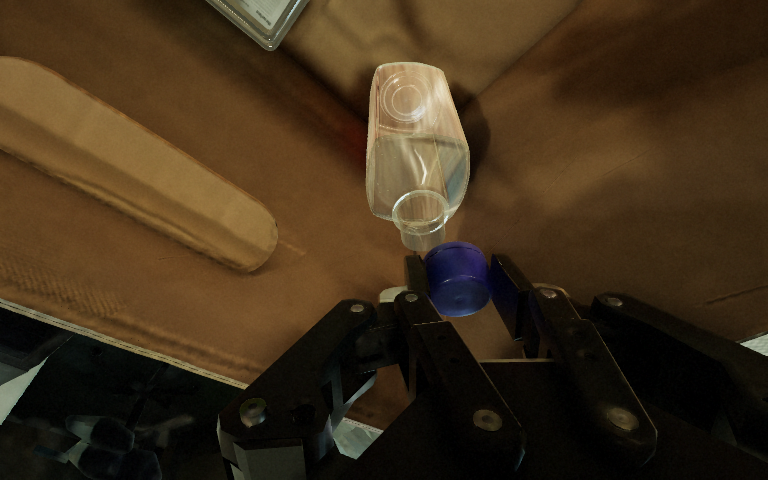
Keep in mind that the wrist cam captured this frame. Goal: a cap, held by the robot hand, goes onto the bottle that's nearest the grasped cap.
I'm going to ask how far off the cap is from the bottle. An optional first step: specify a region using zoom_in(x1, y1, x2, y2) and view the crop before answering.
zoom_in(370, 180, 520, 330)
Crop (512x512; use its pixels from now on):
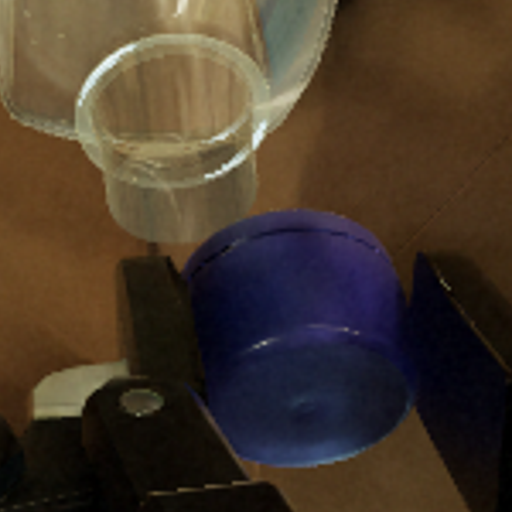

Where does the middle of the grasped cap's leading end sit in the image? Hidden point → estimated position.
[283, 282]

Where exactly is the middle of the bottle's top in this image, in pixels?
[182, 193]

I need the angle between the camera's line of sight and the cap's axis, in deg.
48

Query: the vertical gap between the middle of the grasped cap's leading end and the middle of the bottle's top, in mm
21.2

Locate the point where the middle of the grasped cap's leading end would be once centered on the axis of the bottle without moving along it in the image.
[194, 296]

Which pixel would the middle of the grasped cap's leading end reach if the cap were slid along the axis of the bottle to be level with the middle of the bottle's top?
[263, 180]

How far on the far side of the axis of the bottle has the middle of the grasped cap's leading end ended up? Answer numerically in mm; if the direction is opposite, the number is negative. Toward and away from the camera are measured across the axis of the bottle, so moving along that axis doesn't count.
-0.2

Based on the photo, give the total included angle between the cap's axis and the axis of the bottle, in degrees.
1
